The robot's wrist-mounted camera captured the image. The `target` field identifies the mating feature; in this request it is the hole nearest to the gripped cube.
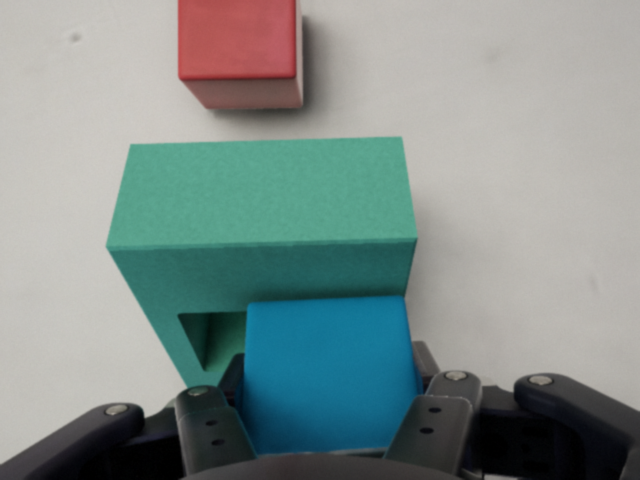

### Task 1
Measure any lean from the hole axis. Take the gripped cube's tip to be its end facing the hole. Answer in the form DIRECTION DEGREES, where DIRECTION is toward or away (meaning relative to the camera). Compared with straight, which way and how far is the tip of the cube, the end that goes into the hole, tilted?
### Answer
away 4
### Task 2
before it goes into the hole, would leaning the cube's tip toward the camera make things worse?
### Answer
no
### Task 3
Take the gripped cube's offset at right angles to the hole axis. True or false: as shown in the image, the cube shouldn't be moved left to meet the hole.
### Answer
False
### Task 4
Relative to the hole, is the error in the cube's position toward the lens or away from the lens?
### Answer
Toward the lens
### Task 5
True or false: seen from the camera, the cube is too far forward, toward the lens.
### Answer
True
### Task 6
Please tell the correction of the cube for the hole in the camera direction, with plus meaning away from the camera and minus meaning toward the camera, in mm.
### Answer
+15.3 mm
